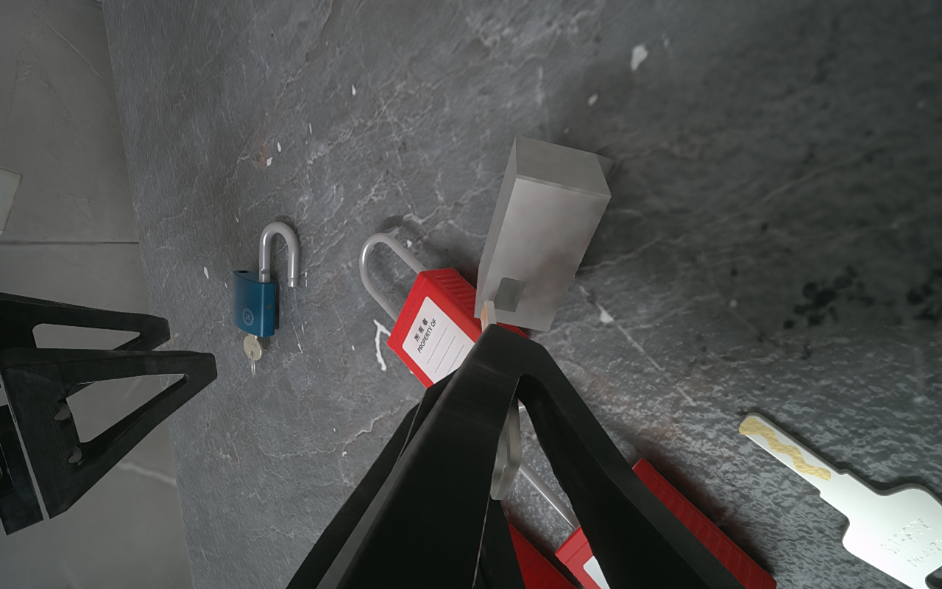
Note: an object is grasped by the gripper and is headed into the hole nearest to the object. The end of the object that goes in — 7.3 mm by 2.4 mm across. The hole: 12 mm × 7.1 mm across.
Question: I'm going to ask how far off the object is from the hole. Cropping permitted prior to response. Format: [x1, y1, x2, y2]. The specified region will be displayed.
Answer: [420, 210, 560, 350]
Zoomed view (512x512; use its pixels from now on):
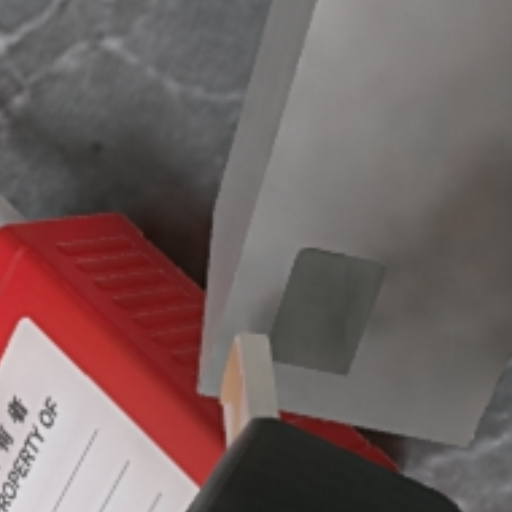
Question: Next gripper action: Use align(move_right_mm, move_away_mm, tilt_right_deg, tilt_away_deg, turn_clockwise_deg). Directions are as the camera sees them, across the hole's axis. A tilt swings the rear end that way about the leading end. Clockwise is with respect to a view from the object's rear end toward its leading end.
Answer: align(6.2, -2.3, -6, 1, 1)
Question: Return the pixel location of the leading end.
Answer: [243, 355]
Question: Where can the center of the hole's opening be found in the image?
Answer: [324, 312]
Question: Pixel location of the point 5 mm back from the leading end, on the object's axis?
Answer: [247, 398]
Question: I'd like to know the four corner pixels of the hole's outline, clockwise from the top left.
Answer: [299, 245], [389, 264], [347, 376], [262, 359]
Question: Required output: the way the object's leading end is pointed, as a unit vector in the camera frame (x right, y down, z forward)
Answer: [-0.04, -0.63, 0.78]
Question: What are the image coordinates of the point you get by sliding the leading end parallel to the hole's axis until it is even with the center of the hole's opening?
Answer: [244, 332]
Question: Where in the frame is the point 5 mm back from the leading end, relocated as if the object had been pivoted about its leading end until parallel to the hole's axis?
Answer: [240, 399]
